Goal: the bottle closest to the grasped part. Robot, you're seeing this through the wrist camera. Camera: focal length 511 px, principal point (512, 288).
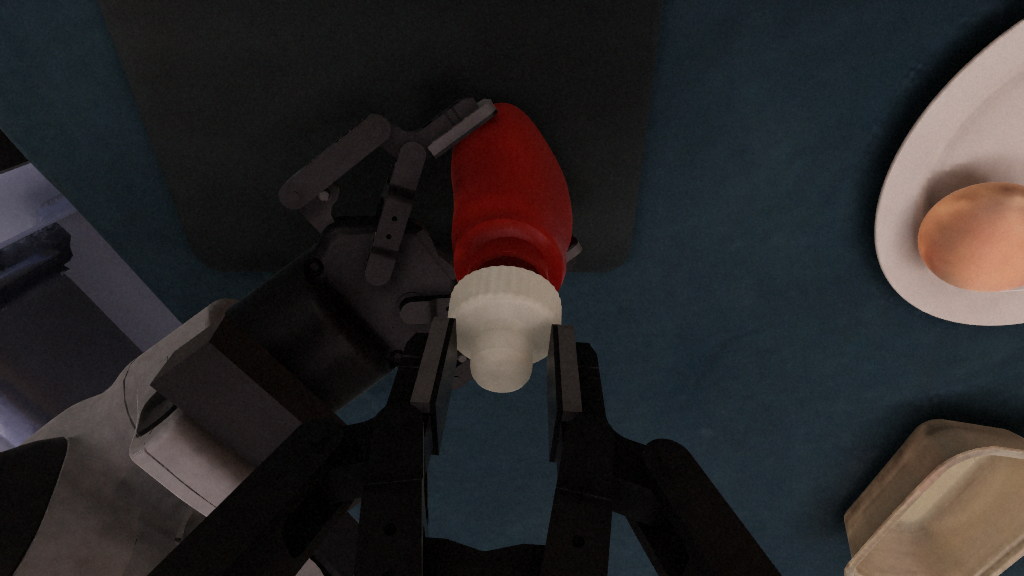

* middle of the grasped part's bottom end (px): (505, 305)
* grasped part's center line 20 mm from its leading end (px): (502, 351)
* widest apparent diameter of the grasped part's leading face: 111 px
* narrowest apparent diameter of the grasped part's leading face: 76 px
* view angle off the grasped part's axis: 47 deg
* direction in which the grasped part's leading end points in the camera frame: [0.04, -0.71, 0.70]
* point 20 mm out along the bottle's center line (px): (504, 320)
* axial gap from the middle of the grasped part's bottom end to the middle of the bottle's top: 8 mm
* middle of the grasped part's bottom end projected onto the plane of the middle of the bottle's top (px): (506, 293)
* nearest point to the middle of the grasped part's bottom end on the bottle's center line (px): (506, 300)
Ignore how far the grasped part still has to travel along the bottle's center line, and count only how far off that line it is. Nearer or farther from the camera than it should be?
farther
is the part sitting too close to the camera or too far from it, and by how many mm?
too far from the camera, 2 mm
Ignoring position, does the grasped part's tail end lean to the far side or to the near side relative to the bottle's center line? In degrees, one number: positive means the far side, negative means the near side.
14
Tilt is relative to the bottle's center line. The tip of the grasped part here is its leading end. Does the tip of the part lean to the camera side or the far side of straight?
It leans to the camera side, by 14°.
